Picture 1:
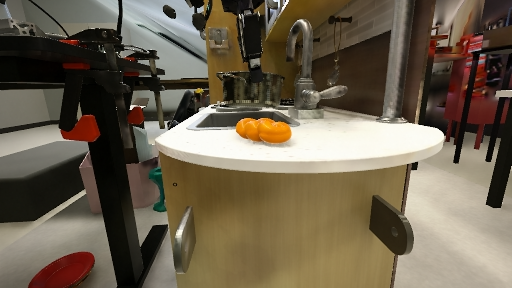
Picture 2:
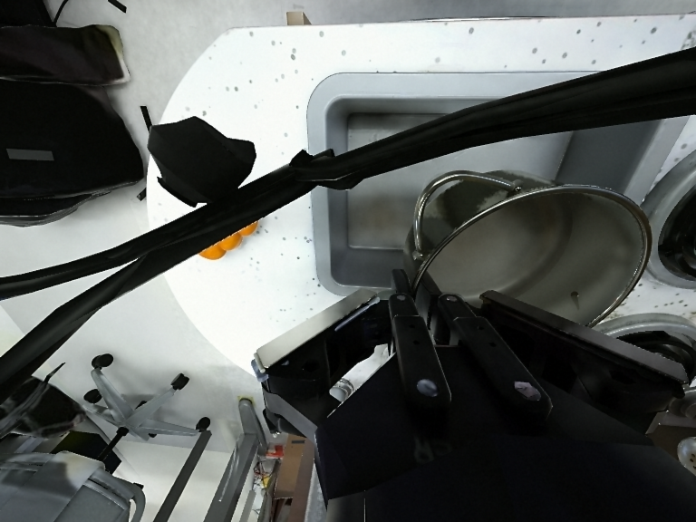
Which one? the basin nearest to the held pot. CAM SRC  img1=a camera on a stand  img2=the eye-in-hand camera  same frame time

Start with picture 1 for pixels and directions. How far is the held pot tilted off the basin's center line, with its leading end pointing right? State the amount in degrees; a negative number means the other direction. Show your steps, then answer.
Leading end at (251,107)
30 mm back along its center line: (252,92)
If it were straight, that would be at (251,92)
The difference has a component of 1.0 px right
At about 0.48 px/mm, that's 1.0 / 0.48 = 2.1 mm
Its back end leans asin(2.1 / 30) = 4° that way, so its leading end points left
Answer: -4
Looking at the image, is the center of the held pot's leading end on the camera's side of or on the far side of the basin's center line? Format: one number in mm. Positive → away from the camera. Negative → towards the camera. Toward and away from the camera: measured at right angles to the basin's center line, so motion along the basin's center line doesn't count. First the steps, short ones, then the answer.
Picture 1: leading end at (251,107), basin at (243,117)
Picture 2: leading end at (475,243), basin at (464,212)
Let g be the gap along the axis, d the offset away from picture 1's camera, and s the offset to the right in picture 1
s ≈ 18.0 mm
In picture 1 it looks 20.1 mm out along the axis: 0.99 g + 0.12 d = 20.1
In picture 2 it looks -9.1 mm across the axis (right is positive): 0.64 d - 0.77 s = -9.1
Solving: g = 19.4 mm, d = 7.4 mm
Answer: 7.4
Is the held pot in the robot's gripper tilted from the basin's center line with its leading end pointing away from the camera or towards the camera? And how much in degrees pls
Towards, 6 deg
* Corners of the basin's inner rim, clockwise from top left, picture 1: (193,127), (210,113), (273,111), (294,124)
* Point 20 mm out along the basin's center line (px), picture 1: (242,107)
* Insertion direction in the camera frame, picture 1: [0.03, 0.97, 0.24]
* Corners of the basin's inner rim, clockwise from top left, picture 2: (323,97), (677,96), (570,298), (330,285)
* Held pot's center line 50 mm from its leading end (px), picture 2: (510,282)
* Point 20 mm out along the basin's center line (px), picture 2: (472,221)
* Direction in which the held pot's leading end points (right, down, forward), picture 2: [-0.02, -0.55, 0.83]
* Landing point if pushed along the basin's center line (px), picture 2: (467,233)
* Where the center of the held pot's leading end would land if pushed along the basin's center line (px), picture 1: (251,116)
